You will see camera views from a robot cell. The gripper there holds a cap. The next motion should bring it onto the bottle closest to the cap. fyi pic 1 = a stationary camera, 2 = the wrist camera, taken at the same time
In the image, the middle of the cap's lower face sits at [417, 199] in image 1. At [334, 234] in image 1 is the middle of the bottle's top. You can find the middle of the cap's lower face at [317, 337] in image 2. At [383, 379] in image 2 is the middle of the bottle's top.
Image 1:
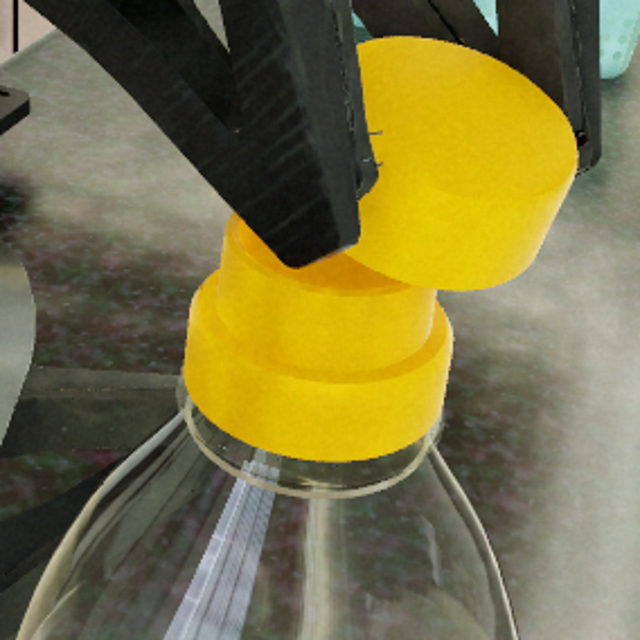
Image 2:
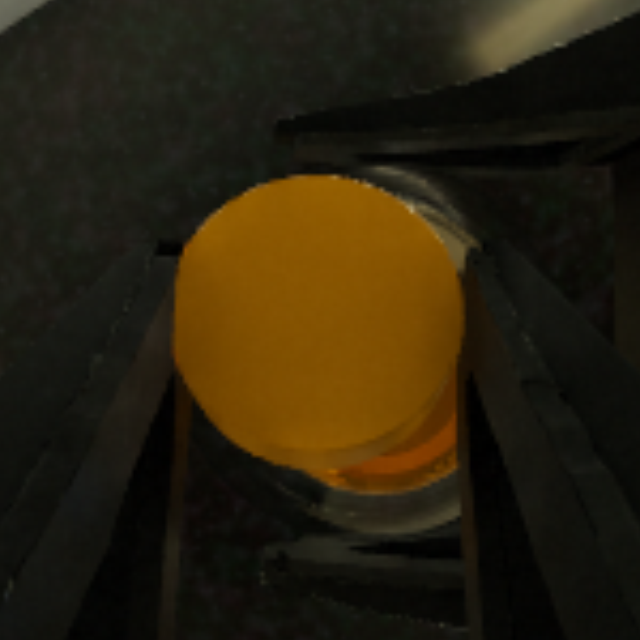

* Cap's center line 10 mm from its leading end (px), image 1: [445, 130]

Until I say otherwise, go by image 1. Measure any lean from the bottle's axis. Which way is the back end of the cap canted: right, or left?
It's canted right.

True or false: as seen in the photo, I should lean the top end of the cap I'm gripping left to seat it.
True
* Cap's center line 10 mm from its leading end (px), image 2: [315, 314]
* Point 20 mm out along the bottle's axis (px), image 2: [390, 392]
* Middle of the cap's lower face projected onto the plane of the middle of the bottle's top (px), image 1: [410, 240]

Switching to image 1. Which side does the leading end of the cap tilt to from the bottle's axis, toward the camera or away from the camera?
Away

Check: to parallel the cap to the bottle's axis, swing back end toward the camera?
No
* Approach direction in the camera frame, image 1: [-0.11, 0.86, 0.49]

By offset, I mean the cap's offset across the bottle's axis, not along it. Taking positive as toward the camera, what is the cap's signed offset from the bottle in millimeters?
-1.4 mm
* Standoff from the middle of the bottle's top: 5.4 mm
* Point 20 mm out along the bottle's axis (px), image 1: [357, 72]

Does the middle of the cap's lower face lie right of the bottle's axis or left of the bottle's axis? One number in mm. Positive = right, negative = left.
8.7
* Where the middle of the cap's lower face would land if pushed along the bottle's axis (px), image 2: [318, 336]
